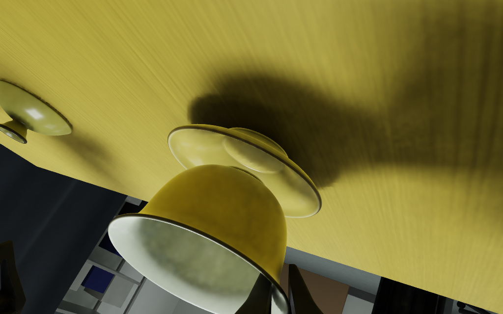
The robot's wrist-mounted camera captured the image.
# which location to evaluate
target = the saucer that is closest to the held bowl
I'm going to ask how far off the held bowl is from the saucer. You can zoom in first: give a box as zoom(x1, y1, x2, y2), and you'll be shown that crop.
zoom(110, 4, 420, 314)
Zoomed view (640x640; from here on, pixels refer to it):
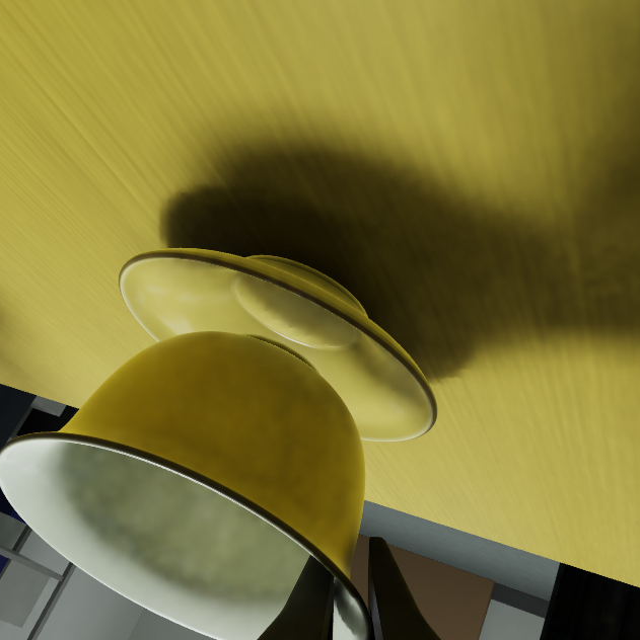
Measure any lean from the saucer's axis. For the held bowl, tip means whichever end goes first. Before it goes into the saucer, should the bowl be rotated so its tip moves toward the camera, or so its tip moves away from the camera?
It should be rotated so its tip moves toward the camera.
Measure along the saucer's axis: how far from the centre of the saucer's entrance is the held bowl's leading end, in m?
0.0056 m
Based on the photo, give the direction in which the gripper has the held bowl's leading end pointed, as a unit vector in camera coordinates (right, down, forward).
[0.35, -0.70, 0.62]
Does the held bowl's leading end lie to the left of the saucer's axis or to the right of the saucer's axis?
right
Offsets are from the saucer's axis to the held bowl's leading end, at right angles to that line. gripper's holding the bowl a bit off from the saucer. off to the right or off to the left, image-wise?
to the right
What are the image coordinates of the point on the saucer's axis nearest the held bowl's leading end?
(262, 377)
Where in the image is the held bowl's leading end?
(268, 375)
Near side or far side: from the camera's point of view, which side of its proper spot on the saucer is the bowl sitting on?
Near side
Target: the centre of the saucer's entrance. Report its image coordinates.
(270, 360)
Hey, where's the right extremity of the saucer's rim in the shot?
(418, 432)
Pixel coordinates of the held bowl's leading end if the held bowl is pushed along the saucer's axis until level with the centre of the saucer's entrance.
(277, 358)
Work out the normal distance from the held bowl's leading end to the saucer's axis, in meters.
0.0045 m
